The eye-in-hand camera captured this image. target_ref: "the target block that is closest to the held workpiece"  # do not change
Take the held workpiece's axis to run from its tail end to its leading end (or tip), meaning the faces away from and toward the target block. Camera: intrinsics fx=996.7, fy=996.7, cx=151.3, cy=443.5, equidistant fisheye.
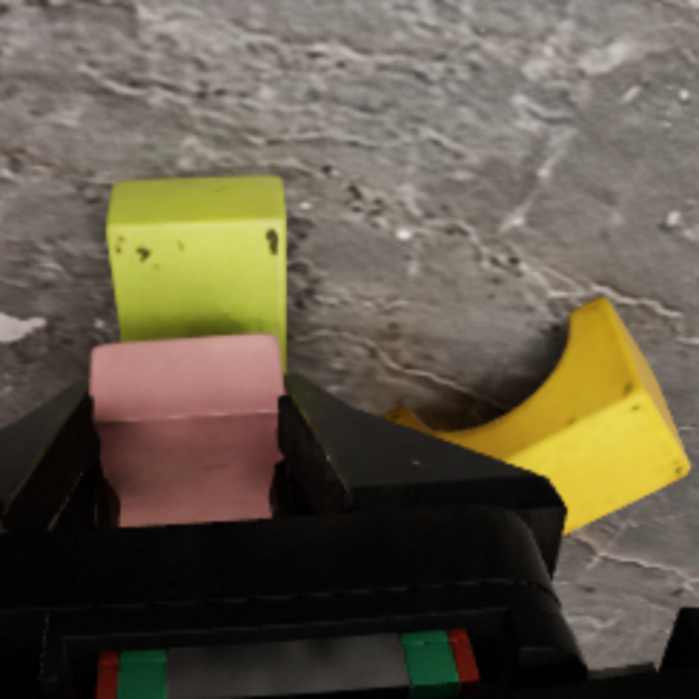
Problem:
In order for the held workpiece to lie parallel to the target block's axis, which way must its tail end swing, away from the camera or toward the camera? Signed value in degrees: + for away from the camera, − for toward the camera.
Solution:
-12
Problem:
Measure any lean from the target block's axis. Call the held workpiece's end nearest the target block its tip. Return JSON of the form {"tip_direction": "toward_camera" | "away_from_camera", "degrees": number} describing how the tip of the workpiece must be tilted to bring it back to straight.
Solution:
{"tip_direction": "away_from_camera", "degrees": 12}
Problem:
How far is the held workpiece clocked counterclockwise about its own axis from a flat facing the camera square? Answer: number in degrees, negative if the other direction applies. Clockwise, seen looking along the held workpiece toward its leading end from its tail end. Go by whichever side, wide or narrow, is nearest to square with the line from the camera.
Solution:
2
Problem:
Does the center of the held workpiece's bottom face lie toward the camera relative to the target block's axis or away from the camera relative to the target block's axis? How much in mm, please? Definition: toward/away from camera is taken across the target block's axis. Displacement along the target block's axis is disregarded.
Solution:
8.8 mm away
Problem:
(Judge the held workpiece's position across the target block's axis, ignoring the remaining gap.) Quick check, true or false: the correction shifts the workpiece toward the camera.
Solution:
True
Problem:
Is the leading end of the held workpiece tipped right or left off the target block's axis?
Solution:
Left
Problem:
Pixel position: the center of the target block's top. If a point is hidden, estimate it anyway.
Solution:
[204, 361]
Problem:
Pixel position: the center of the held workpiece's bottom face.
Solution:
[194, 436]
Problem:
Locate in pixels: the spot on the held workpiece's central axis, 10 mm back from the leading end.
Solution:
[196, 484]
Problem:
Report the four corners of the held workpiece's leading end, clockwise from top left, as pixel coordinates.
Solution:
[89, 342], [278, 329], [273, 507], [131, 516]
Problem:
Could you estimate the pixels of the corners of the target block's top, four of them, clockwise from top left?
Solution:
[102, 226], [286, 219], [286, 471], [139, 473]
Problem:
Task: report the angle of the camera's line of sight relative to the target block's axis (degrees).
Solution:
42
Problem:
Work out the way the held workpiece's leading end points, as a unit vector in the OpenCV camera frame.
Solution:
[-0.02, -0.86, 0.52]
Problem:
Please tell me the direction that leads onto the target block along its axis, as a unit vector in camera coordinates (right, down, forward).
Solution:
[0.06, -0.72, 0.69]
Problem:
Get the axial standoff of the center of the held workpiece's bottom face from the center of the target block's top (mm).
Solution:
10.6
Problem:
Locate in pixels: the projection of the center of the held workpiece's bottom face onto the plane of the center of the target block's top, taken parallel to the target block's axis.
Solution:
[196, 395]
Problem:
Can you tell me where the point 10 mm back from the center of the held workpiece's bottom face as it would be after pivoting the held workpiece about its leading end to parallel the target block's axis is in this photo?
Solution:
[192, 477]
